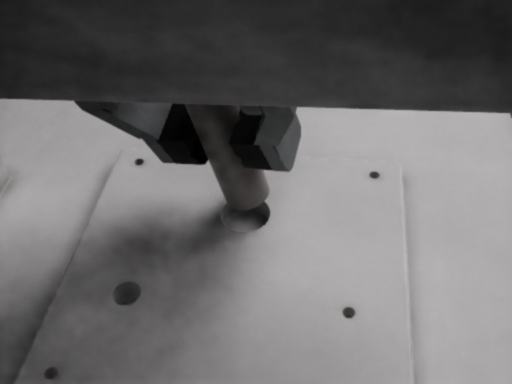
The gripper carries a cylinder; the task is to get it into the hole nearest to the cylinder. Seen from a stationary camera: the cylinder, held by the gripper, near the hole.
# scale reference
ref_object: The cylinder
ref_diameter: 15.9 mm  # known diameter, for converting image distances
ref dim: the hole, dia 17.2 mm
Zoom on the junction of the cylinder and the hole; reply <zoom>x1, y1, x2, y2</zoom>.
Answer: <zoom>140, 20, 370, 250</zoom>
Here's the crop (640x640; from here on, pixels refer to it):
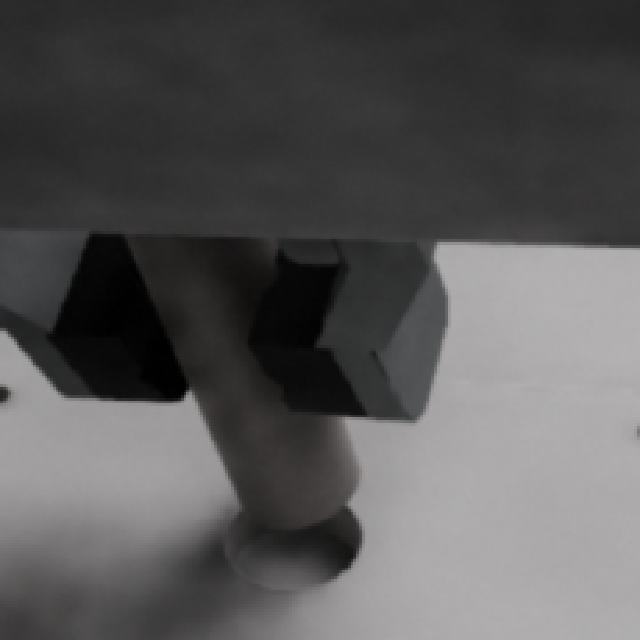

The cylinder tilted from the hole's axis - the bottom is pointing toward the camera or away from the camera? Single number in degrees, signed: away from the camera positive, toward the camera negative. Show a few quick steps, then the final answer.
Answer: If it were straight, the cylinder would be seen about 46° from end-on
It's seen about 45° from end-on
Its top leans 46 - 45 = 1° toward the camera, so its bottom points away from the camera
So: 1

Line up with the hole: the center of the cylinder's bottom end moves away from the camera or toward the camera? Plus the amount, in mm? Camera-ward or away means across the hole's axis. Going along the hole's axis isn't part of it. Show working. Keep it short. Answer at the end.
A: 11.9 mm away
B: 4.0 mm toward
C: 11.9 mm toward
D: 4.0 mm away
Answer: Bottom at (300, 483), hole at (292, 538)
Gap along the axis ≈ 5.6 mm
Pushed straight in, it lands at (302, 514)
Its miss has a component of 22.5 px away from the camera
Scale that way ≈ 5.64 px/mm
Offset = 22.5 / 5.64 = 4.0 mm
So: B

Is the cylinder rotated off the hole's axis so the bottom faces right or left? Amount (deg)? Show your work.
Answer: Bottom at (300, 483)
30 mm back along its center line: (233, 309)
If it were straight, that would be at (283, 295)
The difference has a component of 51.8 px left
At about 8.85 px/mm, that's 51.8 / 8.85 = 5.9 mm
Its top leans asin(5.9 / 30) = 11° that way, so its bottom points right
So: Right, 11 deg
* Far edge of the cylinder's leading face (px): (295, 439)
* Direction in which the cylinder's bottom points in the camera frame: [0.24, 0.66, 0.71]
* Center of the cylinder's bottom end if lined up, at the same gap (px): (290, 507)
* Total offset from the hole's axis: 4.3 mm
